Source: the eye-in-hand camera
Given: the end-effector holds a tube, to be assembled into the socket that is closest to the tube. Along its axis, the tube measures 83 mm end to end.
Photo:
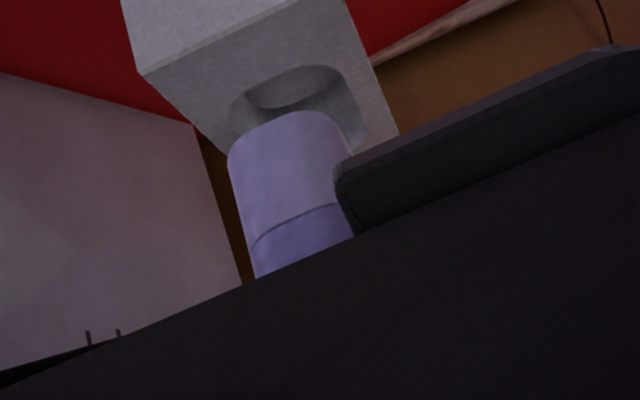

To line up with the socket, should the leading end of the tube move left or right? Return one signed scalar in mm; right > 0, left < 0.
3

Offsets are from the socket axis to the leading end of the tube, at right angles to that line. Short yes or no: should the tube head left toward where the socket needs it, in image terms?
No

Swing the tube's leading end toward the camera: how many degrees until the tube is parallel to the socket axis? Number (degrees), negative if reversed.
10

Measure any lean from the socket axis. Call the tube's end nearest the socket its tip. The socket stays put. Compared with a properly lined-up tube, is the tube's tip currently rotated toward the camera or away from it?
The tip is rotated 10° away from the camera.

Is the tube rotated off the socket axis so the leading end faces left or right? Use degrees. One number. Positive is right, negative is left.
0
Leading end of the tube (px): [302, 174]
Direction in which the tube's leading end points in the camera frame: [-0.27, -0.78, 0.56]
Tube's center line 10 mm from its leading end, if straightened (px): [318, 220]
